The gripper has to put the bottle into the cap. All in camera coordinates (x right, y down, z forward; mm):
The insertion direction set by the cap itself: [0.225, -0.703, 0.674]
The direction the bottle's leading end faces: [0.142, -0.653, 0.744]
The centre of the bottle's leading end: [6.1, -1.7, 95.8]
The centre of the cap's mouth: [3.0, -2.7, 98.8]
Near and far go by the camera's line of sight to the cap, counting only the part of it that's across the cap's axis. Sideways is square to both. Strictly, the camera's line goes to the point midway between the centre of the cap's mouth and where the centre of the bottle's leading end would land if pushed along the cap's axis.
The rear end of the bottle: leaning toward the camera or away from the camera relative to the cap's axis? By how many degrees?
toward, 5.6°
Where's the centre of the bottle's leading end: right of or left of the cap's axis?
right
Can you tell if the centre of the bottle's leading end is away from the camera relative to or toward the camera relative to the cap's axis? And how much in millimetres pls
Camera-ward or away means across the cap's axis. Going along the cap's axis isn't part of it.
toward, 2.0 mm
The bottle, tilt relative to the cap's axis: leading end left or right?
left
